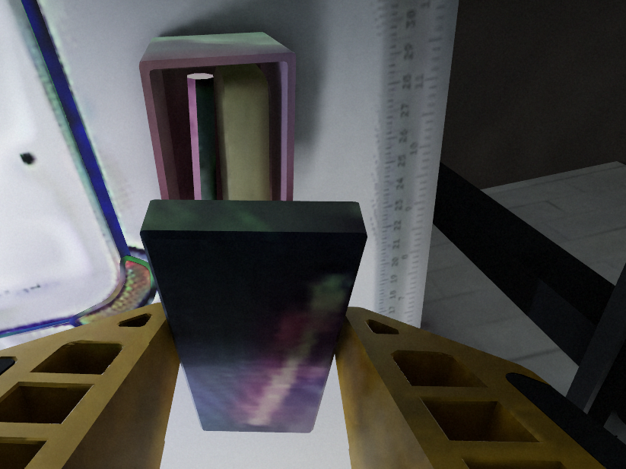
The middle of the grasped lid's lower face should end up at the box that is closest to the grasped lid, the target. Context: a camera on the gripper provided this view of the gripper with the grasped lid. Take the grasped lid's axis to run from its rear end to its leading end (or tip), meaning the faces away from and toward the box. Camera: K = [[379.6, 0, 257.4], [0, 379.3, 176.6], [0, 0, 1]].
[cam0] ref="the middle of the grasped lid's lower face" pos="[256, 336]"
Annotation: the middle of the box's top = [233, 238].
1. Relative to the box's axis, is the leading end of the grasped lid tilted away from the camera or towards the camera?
towards

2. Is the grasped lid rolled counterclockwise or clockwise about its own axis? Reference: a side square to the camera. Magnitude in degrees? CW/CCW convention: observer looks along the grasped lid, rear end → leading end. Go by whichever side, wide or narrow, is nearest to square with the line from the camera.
counterclockwise, 1°

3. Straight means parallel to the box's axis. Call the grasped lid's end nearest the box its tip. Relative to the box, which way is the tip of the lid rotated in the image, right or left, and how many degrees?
Right, 12 degrees

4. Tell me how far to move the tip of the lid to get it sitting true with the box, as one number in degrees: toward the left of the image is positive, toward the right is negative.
12°

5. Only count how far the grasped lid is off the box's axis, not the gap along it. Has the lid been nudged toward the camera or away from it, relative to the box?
Away from it

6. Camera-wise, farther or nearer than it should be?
Farther

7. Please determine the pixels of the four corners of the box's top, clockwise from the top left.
[141, 64], [295, 55], [289, 346], [190, 363]

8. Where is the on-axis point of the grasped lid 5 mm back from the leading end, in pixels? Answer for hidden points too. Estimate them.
[255, 356]

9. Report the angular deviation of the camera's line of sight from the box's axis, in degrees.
37°

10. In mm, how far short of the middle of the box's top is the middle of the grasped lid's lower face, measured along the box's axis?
15.6 mm

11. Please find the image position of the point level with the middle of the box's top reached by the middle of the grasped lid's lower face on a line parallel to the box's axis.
[247, 292]
